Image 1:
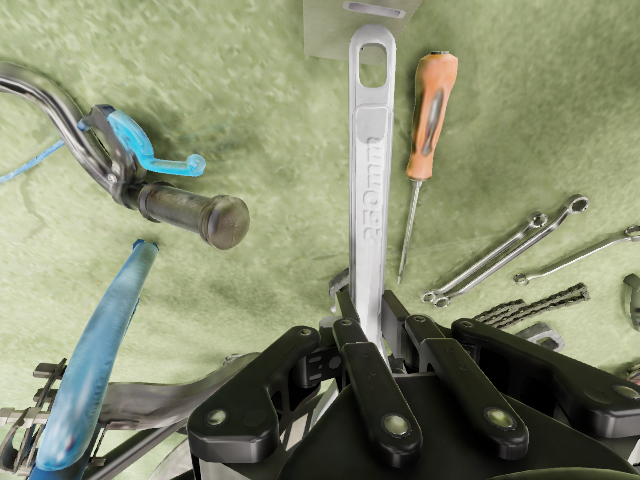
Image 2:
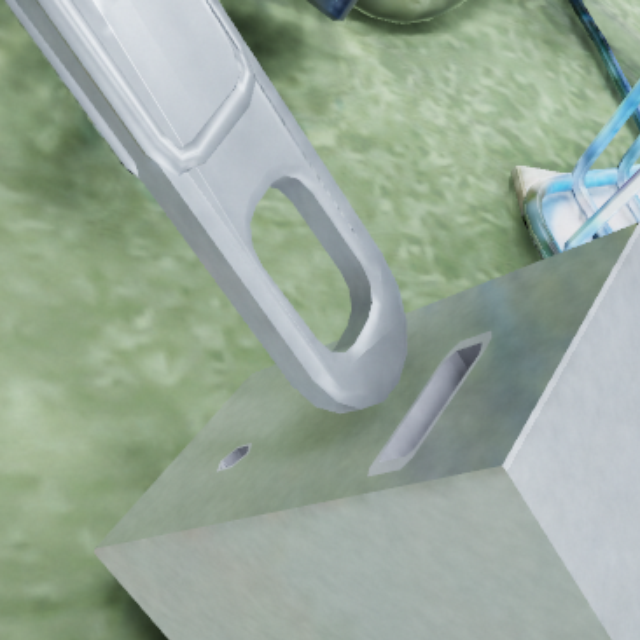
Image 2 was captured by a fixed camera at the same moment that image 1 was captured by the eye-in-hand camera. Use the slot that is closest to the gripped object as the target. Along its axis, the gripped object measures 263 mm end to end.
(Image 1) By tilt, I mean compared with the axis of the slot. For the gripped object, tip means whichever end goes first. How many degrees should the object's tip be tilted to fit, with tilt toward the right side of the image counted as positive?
7°
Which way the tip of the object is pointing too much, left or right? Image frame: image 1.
It points too much to the left.
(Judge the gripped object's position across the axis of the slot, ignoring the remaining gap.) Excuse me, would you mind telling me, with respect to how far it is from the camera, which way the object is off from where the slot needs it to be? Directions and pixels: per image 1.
Too far from the camera
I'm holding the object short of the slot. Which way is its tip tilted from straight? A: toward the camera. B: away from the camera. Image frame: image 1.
B
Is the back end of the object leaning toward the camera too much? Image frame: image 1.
Yes
